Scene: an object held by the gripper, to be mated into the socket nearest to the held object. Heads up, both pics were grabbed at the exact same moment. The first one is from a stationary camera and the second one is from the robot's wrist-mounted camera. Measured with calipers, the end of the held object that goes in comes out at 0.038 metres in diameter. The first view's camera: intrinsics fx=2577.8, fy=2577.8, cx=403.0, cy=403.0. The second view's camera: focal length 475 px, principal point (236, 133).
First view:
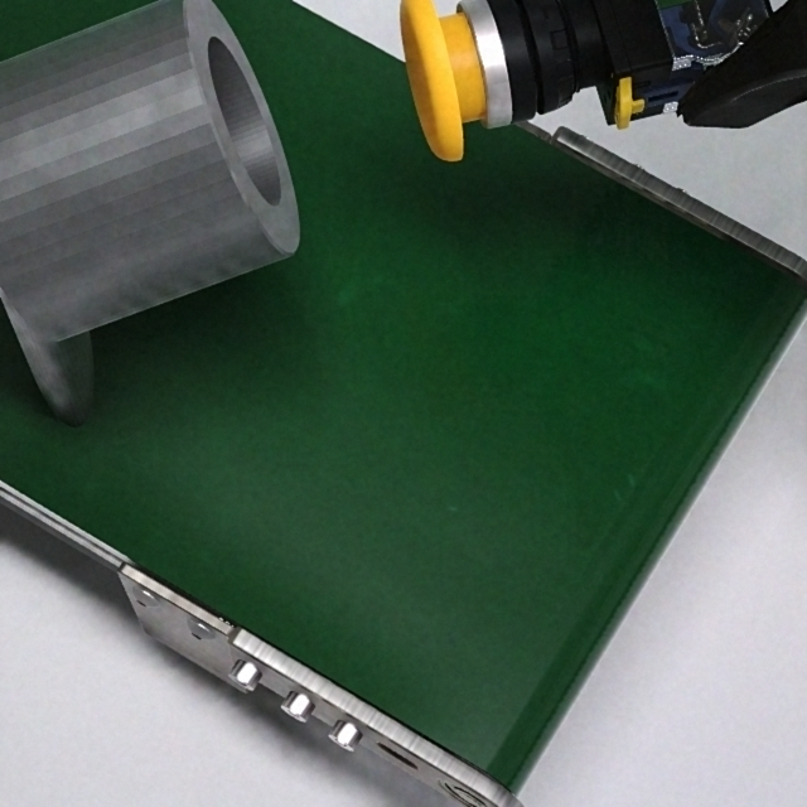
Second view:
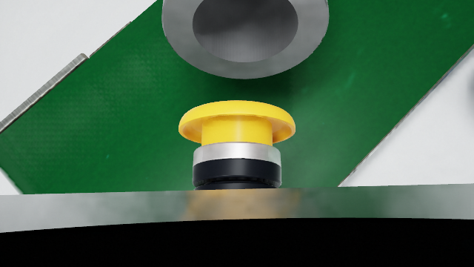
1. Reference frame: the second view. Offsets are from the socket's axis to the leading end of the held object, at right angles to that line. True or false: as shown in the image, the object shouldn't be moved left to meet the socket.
True

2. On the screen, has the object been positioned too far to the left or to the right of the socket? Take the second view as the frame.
It has been positioned too far to the left.

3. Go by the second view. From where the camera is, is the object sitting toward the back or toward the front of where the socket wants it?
back

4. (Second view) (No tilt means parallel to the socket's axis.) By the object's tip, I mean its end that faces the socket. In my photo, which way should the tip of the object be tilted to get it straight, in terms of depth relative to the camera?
Away from the camera

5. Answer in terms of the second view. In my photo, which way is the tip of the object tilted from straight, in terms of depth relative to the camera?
Toward the camera
